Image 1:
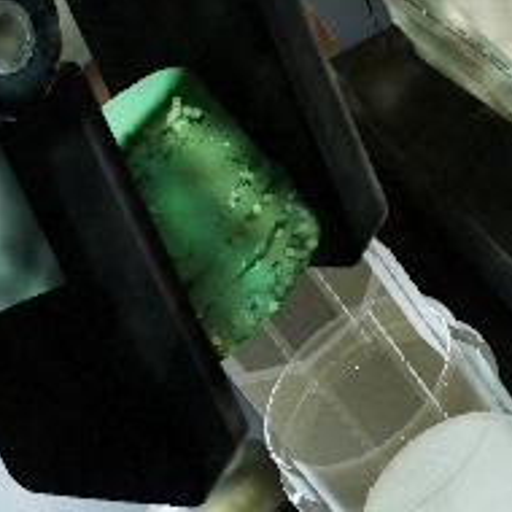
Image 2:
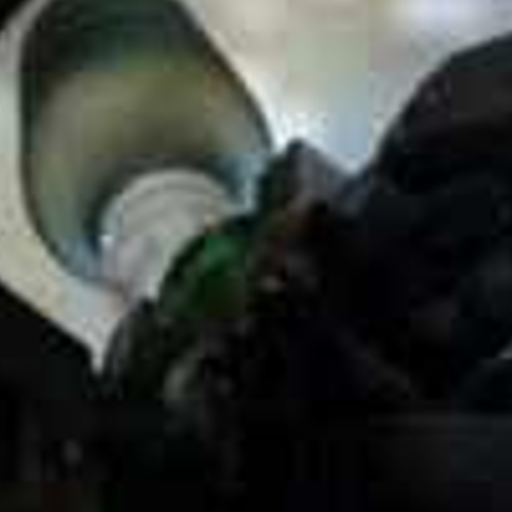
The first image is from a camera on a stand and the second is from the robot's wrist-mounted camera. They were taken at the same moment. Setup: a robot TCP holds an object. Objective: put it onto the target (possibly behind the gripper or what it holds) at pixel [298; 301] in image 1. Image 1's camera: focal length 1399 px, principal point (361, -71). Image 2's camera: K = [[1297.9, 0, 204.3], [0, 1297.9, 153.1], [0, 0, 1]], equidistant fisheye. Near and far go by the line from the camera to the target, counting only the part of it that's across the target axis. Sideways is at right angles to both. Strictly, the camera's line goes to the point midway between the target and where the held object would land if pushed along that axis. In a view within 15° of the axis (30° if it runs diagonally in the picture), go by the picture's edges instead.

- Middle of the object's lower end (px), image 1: (216, 308)
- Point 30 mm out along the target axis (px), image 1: (128, 78)
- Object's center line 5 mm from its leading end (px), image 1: (181, 269)
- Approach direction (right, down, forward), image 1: [0.51, 0.78, 0.37]
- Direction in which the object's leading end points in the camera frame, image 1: [0.62, 0.77, 0.17]
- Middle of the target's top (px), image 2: (201, 317)
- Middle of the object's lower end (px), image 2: (252, 292)
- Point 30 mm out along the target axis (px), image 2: (237, 420)
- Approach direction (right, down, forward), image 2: [-0.14, -0.28, 0.95]
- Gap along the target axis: 8.9 mm
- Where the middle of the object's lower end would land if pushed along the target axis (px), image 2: (240, 267)
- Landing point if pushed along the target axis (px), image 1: (267, 373)
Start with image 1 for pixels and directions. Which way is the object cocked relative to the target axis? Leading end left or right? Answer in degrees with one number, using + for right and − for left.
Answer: 3
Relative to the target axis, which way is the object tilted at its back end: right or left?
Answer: Left
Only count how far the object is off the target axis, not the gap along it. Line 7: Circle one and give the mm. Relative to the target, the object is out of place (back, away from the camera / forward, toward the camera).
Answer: Forward, toward the camera, 6.0 mm
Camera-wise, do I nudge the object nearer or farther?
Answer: farther
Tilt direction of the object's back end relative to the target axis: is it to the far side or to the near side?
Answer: Far side
